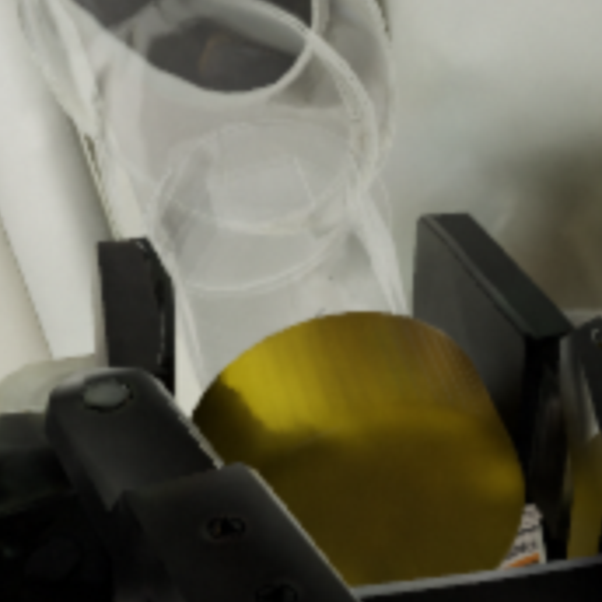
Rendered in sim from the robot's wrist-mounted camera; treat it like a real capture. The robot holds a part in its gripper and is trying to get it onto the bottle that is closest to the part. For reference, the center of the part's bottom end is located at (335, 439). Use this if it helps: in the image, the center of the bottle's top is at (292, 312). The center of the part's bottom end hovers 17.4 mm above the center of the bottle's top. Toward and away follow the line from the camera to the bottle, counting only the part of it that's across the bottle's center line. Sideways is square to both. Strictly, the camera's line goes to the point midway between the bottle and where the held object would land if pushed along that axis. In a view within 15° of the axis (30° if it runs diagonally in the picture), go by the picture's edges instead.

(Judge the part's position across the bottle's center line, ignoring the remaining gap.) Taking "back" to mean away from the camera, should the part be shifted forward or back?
forward
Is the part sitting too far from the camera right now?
Yes
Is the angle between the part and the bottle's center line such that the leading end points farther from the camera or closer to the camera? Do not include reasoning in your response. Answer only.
Closer
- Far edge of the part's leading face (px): (366, 542)
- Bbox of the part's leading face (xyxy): [181, 308, 483, 553]
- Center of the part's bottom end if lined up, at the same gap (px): (319, 397)
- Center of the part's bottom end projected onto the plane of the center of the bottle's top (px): (307, 352)
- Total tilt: 2.7°
